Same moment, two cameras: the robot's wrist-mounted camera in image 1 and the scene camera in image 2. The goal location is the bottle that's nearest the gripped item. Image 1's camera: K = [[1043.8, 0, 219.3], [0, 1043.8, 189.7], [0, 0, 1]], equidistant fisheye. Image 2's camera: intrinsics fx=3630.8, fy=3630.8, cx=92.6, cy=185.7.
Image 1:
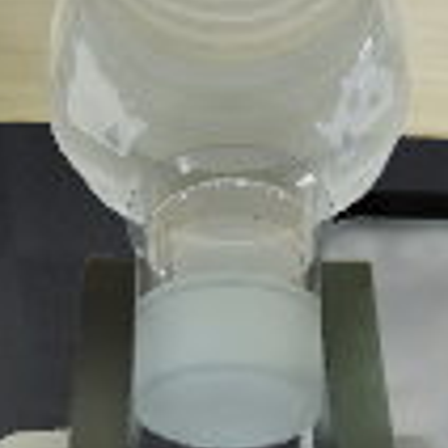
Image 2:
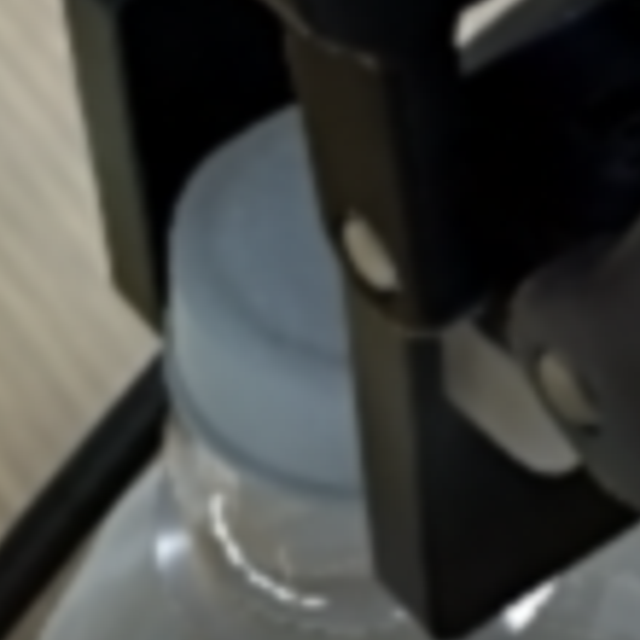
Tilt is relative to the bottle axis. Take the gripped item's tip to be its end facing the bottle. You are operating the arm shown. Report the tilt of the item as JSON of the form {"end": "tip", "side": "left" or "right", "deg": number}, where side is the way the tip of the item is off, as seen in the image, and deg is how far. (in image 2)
{"end": "tip", "side": "left", "deg": 6}
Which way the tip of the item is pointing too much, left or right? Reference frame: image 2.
It points too much to the left.
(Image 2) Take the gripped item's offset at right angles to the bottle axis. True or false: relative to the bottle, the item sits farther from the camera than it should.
True
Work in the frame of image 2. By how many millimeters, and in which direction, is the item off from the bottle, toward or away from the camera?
1.4 mm away from the camera
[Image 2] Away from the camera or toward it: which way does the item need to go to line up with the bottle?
toward
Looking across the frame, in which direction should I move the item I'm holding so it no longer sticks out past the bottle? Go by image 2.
To the left.
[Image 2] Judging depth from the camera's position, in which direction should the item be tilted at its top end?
Toward the camera's position
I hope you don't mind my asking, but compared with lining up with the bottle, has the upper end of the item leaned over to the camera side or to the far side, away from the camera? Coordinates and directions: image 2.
Far side
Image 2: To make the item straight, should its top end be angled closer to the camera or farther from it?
It should be angled closer to the camera.
